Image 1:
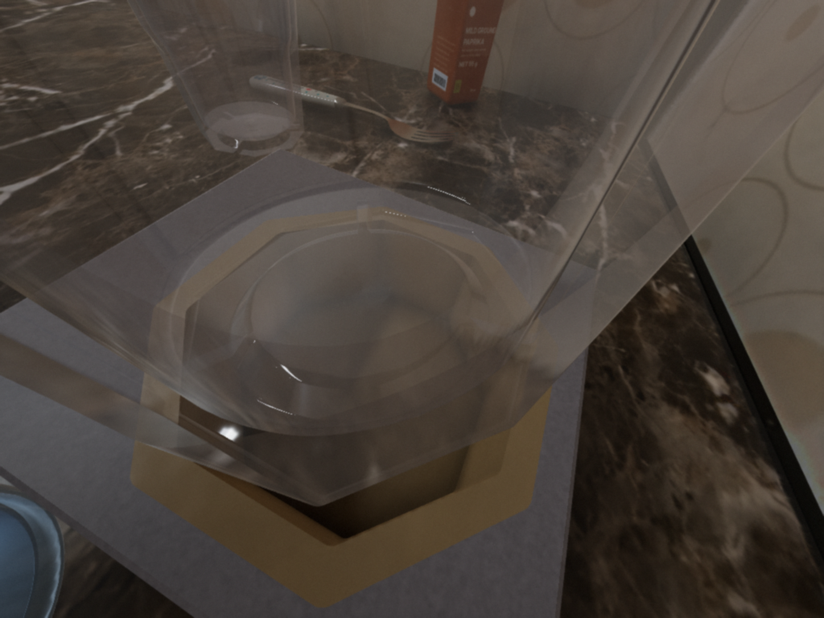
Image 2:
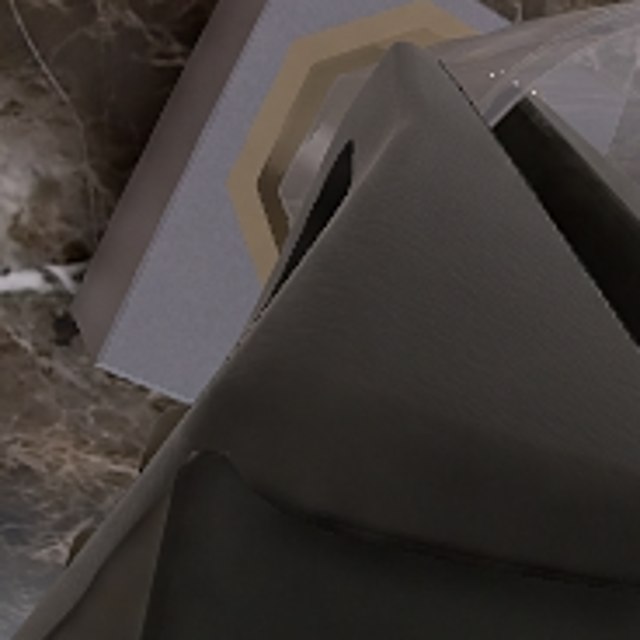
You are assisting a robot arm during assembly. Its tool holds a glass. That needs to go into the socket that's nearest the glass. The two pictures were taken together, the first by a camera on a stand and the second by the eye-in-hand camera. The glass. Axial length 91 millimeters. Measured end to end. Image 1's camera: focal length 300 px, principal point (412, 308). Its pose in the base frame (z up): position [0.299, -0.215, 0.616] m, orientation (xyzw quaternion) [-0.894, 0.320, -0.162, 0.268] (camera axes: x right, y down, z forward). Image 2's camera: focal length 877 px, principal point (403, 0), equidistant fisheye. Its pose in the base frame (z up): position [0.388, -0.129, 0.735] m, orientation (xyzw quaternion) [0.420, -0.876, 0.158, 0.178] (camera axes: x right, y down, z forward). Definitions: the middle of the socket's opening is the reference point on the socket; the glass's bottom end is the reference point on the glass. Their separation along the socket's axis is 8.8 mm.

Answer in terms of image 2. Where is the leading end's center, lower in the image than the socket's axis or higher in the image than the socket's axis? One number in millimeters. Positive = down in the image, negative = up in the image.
1
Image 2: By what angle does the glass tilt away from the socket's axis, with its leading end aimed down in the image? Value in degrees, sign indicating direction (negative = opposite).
-9
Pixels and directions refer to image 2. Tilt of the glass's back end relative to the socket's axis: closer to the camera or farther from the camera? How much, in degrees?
6° closer
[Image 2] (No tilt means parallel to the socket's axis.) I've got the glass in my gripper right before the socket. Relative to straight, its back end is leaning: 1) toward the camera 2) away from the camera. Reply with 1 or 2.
1
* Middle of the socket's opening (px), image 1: (365, 327)
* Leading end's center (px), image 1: (363, 301)
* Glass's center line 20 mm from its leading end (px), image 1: (344, 202)
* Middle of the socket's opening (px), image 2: (415, 191)
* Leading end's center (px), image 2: (432, 196)
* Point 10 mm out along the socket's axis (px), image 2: (436, 194)
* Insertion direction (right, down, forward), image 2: [-0.44, 0.13, 0.89]
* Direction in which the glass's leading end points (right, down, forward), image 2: [-0.31, 0.00, 0.95]
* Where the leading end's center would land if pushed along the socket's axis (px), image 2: (413, 193)
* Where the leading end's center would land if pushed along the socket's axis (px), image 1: (363, 326)
